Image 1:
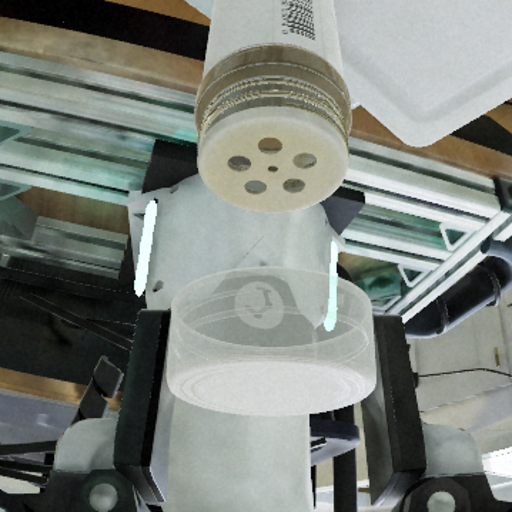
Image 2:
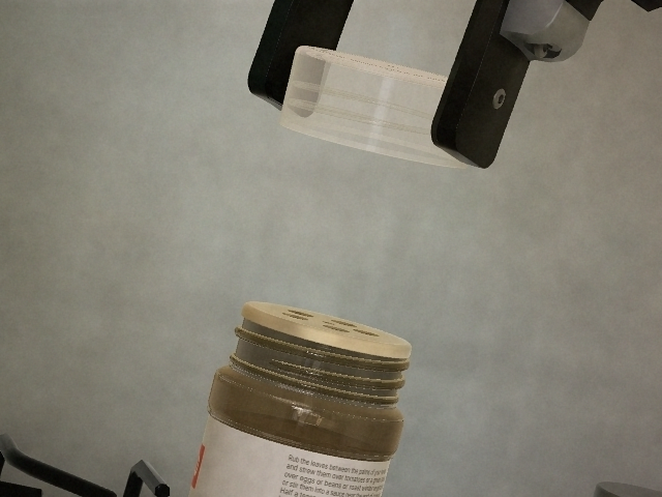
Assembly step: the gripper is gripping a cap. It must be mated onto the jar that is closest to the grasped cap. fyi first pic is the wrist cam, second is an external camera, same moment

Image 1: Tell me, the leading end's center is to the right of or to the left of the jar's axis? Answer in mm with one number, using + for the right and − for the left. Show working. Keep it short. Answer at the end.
Leading end at [271, 313], jar at [272, 169]
Gap along the axis ≈ 41.3 mm
Pushed straight on, it lands at [271, 169]
Its miss has a component of 1.0 px to the left
Scale that way ≈ 3.85 px/mm
Offset = 1.0 / 3.85 = 0.3 mm
=> -0.3

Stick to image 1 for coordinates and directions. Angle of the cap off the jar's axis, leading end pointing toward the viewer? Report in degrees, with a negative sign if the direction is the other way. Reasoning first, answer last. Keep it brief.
If it were straight, the cap would be seen about 64° from end-on
It's seen about 66° from end-on
Its tail end leans 66 - 64 = 2° away from the viewer, so its leading end points toward the viewer
=> 2
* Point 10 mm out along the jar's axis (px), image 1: [272, 200]
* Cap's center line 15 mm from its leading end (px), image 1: [270, 378]
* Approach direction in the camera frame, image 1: [0.02, -0.81, 0.59]
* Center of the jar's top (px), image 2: [328, 322]
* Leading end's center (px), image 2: [373, 145]
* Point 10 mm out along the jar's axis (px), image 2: [339, 279]
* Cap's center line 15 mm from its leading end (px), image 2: [388, 80]
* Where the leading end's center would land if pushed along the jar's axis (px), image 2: [327, 322]

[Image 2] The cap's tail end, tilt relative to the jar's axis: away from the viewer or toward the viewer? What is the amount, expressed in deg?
Toward, 2°

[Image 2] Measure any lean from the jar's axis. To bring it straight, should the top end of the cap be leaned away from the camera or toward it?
Lean it 2 degrees away from the camera.
